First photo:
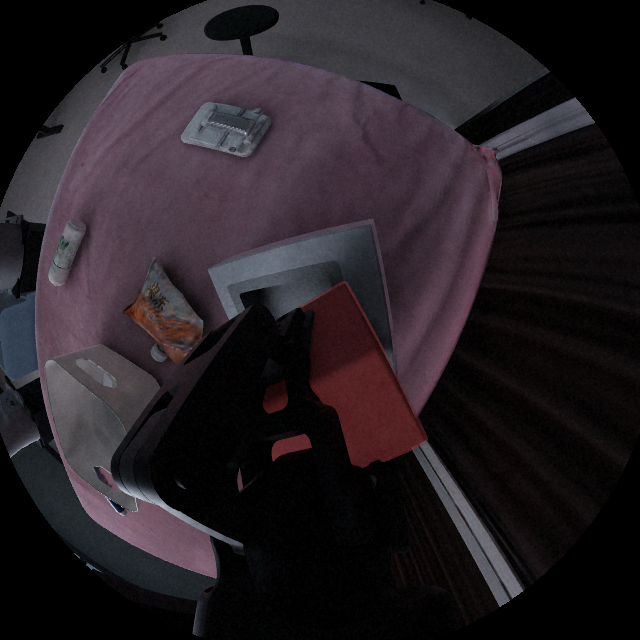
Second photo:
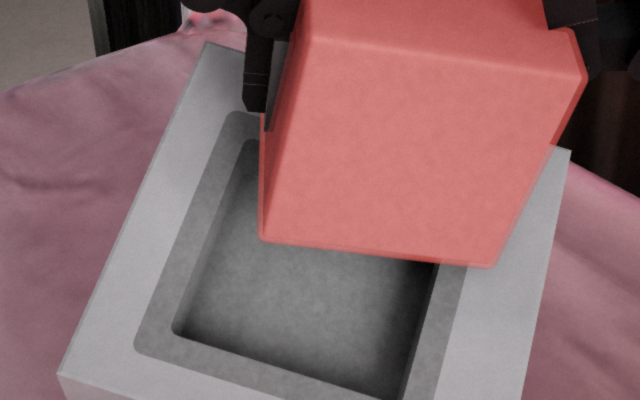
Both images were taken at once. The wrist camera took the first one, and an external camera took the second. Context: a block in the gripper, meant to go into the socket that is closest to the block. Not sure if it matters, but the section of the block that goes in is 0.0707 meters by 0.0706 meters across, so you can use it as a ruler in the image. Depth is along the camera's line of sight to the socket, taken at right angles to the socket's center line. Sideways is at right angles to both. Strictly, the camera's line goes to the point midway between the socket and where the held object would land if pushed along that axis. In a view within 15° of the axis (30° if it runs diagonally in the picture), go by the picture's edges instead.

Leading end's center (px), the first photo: [323, 349]
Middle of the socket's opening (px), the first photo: [294, 329]
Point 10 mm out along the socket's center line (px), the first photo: [289, 337]
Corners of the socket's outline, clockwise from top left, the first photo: [238, 293], [328, 275], [351, 364], [271, 367]
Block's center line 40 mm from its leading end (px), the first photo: [328, 393]
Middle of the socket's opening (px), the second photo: [319, 263]
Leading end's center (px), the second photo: [371, 174]
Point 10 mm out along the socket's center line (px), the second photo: [322, 249]
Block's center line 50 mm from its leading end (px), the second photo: [414, 41]
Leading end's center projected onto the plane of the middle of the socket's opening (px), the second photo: [363, 202]
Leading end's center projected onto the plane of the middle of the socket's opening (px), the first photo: [329, 334]

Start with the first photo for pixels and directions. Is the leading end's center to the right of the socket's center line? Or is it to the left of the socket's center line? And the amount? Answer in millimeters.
Right, 24.1 mm

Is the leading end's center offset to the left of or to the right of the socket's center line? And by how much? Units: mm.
Right, 24.1 mm

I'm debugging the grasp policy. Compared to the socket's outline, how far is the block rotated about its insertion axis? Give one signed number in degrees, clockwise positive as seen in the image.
-15°

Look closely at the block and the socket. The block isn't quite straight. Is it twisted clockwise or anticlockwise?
anticlockwise

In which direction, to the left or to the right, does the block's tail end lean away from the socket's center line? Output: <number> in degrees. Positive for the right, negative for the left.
15

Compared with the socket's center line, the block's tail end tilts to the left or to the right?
Right

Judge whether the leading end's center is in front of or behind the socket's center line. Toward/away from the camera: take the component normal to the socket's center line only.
In front

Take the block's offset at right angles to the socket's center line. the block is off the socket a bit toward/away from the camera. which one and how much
toward, 10.8 mm

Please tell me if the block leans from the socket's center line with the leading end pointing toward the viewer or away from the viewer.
Away

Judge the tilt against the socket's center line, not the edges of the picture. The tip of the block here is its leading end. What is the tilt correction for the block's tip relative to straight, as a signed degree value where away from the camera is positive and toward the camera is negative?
-11°

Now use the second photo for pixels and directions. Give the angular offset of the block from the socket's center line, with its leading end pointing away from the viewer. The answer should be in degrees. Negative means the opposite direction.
-18

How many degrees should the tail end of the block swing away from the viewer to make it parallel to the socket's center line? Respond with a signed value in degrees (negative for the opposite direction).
-18
